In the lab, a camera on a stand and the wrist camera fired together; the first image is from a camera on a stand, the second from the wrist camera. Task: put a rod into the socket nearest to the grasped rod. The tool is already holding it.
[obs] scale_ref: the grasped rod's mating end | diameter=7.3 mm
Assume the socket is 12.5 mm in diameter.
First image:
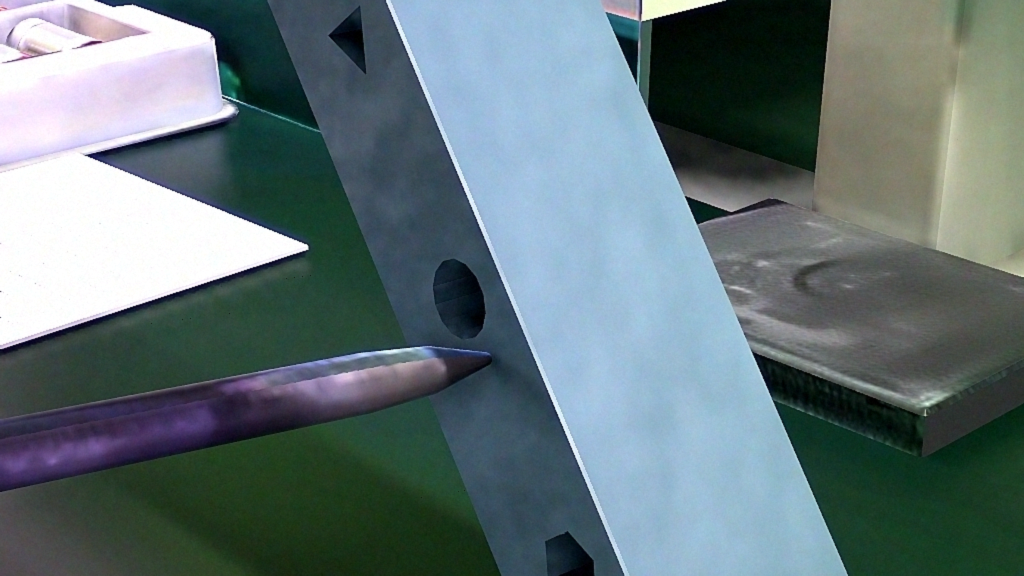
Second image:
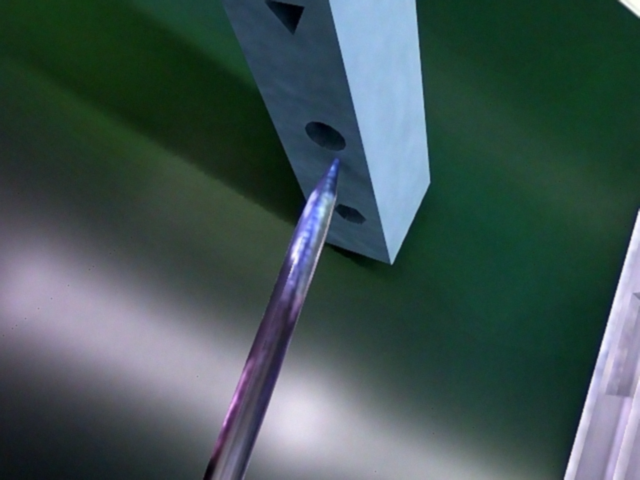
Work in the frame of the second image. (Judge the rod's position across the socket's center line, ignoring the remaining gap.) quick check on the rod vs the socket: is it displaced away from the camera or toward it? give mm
away from the camera, 8 mm
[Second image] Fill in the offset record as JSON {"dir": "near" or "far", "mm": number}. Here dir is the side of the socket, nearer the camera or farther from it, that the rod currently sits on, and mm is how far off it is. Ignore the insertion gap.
{"dir": "far", "mm": 8}
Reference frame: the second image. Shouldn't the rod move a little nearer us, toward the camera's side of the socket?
Yes
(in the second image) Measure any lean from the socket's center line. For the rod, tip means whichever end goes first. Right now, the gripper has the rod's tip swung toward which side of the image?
Left
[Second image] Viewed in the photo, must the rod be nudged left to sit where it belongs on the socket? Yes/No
Yes
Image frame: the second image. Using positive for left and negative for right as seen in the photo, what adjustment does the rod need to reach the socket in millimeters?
+6 mm
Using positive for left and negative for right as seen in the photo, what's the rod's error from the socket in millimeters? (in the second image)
-6 mm
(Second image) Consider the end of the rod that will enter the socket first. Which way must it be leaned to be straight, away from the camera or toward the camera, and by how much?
Toward the camera, 7°
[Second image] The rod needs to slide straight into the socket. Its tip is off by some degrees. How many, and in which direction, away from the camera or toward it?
7 degrees, away from the camera.
